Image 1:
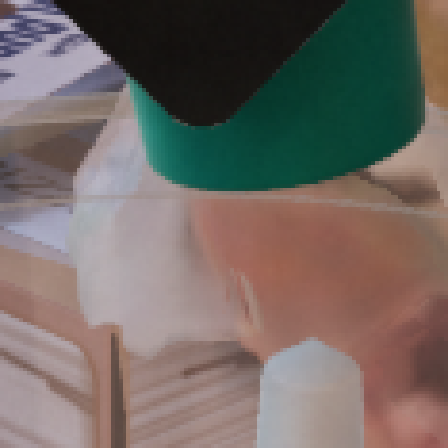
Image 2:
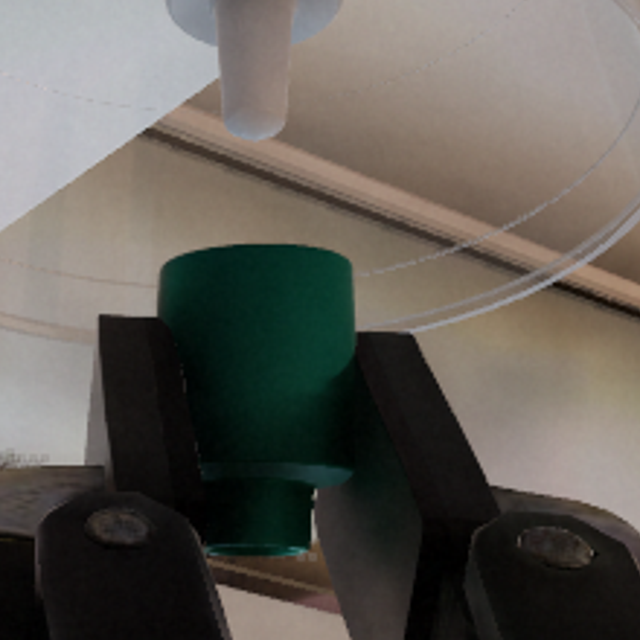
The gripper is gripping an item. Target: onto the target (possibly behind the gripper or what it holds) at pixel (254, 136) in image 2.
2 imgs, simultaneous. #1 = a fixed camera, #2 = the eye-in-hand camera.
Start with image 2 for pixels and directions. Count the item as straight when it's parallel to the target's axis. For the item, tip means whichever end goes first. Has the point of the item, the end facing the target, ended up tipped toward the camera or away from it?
Toward the camera
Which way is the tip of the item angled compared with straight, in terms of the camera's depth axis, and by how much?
Toward the camera, 11°
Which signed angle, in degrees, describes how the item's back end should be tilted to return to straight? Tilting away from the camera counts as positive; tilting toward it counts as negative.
-11°
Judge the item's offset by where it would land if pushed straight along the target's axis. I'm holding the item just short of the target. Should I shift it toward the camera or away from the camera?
I should shift it toward the camera.
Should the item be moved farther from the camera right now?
No
